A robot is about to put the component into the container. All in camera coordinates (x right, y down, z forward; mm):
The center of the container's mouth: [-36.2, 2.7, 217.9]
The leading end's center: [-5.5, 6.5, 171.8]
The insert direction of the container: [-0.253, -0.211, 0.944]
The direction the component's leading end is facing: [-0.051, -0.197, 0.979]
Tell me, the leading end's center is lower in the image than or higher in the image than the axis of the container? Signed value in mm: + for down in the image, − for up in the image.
-6.4

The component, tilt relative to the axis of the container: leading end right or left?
Right

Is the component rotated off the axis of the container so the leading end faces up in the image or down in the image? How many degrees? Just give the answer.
Down, 1.2 degrees

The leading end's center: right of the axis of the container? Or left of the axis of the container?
Right
